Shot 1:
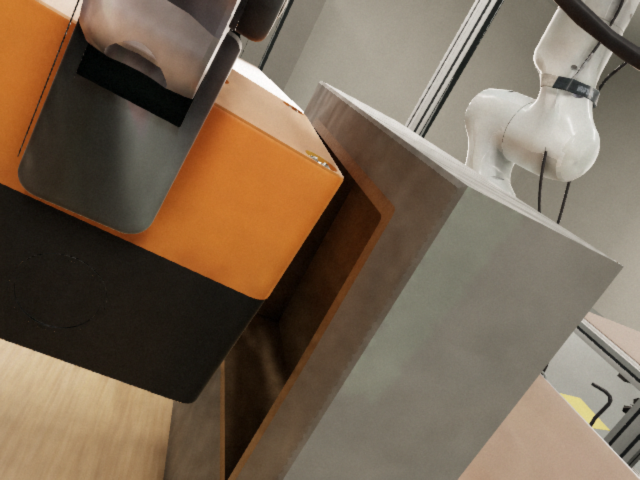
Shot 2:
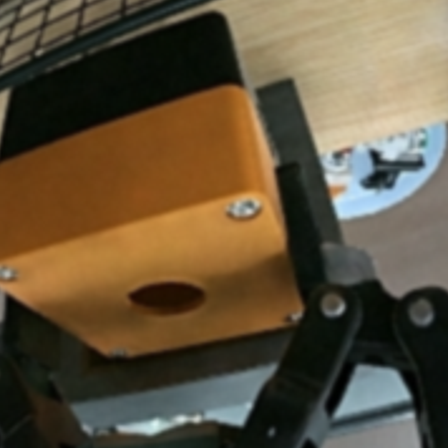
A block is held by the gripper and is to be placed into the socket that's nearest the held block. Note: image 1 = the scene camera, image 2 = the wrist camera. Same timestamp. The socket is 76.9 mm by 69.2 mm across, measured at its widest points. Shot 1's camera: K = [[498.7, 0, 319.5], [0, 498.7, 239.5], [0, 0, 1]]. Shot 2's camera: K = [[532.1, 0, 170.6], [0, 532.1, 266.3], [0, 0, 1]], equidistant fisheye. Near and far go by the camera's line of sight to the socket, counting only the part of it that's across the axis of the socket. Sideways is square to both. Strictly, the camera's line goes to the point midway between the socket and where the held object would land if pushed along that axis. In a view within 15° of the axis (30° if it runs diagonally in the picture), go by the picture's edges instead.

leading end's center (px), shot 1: (262, 239)
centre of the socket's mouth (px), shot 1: (277, 274)
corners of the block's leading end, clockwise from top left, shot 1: (308, 115), (349, 181), (199, 409), (213, 271)
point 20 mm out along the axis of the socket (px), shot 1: (205, 247)
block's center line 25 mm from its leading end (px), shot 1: (178, 197)
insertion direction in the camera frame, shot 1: [0.87, 0.36, 0.33]
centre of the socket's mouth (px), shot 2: (179, 264)
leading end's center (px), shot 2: (200, 258)
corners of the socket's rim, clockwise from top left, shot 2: (93, 221), (263, 168), (294, 323), (88, 369)
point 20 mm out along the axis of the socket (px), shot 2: (157, 236)
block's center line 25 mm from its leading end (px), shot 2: (176, 224)
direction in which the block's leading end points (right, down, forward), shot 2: [0.36, 0.43, 0.83]
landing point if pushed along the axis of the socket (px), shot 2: (205, 266)
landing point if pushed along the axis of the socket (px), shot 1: (279, 246)
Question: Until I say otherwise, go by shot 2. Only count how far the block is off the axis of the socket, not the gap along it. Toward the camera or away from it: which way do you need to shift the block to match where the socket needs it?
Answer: Away
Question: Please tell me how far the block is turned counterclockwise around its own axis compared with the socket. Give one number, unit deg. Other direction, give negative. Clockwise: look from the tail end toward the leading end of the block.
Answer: -0.9
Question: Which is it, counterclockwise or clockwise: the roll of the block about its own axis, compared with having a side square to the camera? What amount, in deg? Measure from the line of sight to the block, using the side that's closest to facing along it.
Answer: 25.8 degrees clockwise
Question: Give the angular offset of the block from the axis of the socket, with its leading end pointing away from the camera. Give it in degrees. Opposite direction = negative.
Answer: 4.9
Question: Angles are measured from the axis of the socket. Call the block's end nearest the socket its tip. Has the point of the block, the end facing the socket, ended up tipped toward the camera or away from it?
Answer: Away from it
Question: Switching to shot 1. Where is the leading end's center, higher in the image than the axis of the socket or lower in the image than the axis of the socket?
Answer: higher
